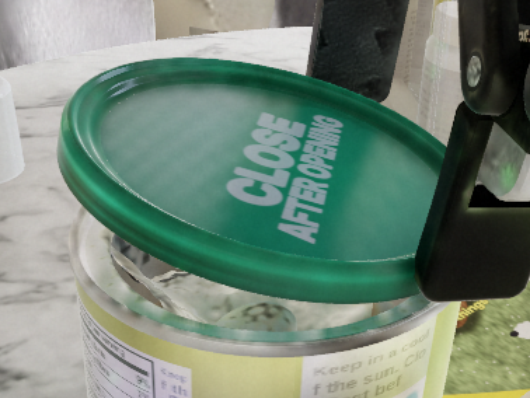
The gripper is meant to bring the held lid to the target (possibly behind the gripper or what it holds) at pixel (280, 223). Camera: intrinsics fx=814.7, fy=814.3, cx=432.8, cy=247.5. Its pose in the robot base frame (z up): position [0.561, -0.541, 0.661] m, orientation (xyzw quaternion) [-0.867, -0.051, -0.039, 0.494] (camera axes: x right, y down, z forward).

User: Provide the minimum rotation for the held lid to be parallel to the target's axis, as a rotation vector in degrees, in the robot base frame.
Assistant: [1, -11, 0]
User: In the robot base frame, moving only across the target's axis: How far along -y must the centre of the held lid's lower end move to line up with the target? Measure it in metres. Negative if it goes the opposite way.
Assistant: +0.001
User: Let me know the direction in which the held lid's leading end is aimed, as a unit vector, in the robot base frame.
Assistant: [-0.20, -0.02, -0.98]
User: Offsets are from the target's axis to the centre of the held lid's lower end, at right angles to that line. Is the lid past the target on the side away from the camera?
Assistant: Yes
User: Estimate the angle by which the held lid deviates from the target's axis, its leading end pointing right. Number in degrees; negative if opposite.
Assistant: -11.3
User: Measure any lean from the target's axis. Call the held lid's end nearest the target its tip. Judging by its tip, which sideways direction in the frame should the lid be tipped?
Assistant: Right
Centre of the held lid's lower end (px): (281, 177)
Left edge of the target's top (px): (70, 217)
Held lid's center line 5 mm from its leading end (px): (286, 157)
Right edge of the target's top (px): (471, 229)
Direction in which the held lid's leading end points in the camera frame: [-0.31, 0.82, 0.48]
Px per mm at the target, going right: 4.7
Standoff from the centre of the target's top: 0.011 m
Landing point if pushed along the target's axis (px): (280, 220)
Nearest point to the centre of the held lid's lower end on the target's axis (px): (281, 180)
